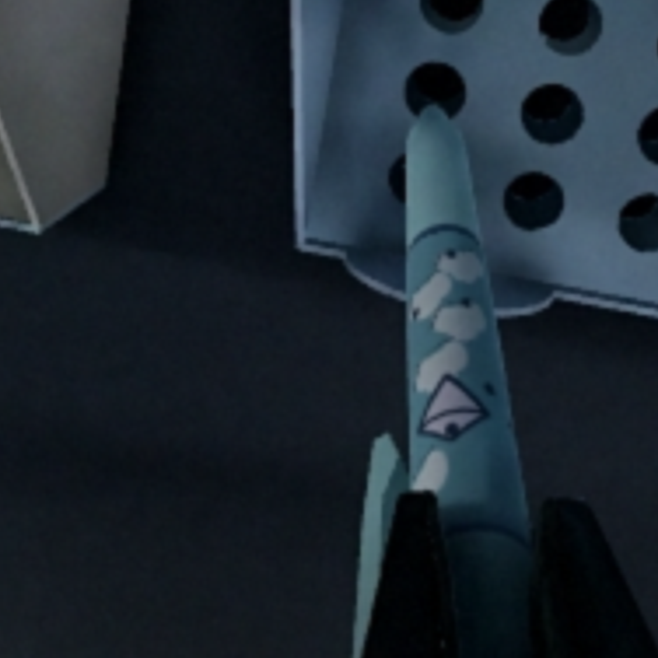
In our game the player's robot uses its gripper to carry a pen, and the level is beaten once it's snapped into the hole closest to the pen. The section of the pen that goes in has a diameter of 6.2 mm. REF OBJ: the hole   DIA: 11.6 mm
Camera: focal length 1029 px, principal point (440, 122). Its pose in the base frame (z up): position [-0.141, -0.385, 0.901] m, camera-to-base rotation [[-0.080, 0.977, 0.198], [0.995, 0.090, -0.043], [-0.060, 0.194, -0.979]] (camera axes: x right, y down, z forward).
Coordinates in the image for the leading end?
(431, 109)
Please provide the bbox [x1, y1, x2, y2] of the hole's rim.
[403, 61, 466, 123]
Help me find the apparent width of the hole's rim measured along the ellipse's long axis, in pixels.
63
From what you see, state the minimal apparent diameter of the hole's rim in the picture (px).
61
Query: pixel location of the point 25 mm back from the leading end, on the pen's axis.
(437, 172)
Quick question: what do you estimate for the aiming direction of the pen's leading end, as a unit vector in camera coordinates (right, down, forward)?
[-0.04, -0.42, 0.91]
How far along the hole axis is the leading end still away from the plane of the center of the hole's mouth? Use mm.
Unclear when looking along the axis: about 0 to 19 mm. A look from the side would help.
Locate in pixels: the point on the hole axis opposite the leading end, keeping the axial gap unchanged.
(433, 97)
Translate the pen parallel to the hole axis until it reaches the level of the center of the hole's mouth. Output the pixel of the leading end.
(433, 104)
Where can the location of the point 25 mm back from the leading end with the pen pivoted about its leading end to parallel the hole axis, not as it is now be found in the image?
(420, 137)
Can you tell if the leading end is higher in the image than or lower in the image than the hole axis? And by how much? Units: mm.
2 mm lower
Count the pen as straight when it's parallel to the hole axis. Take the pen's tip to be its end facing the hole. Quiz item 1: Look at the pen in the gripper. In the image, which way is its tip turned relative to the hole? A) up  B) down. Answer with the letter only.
A
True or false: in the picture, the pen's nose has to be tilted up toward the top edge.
False
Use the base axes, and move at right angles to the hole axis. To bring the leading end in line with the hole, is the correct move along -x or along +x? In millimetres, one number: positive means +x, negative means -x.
-2
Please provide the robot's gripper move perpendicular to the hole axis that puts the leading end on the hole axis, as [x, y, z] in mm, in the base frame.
[-2.2, 0.1, 0.0]
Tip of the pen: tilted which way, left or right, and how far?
6° to the left
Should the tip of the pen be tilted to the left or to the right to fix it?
The tip should be tilted to the right.
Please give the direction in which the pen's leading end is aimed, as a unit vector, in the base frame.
[-0.22, -0.12, -0.97]
